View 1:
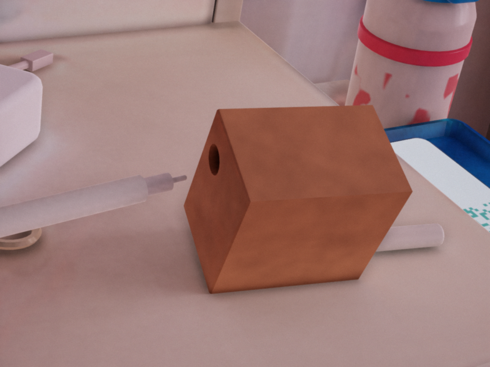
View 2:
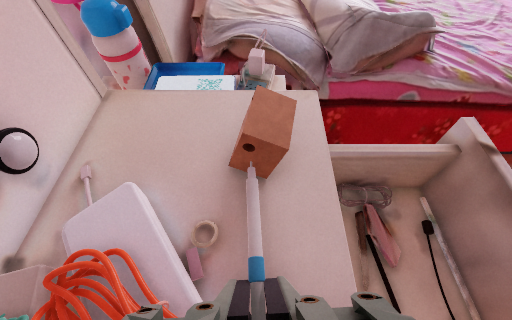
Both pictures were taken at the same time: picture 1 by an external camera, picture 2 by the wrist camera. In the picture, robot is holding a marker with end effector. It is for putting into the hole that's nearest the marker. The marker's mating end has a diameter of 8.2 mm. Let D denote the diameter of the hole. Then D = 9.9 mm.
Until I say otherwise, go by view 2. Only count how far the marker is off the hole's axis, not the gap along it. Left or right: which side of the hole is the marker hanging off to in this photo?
right
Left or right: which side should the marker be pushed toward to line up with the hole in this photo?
left
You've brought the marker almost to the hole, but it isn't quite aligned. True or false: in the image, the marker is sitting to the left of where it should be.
False
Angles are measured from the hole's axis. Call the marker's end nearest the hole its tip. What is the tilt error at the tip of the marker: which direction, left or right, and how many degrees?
Left, 14.8°
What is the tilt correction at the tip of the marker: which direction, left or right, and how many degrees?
Right, 14.8°
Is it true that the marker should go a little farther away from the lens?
No
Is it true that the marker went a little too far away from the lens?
Yes
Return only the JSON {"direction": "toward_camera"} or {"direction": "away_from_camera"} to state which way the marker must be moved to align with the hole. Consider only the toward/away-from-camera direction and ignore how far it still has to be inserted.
{"direction": "toward_camera"}
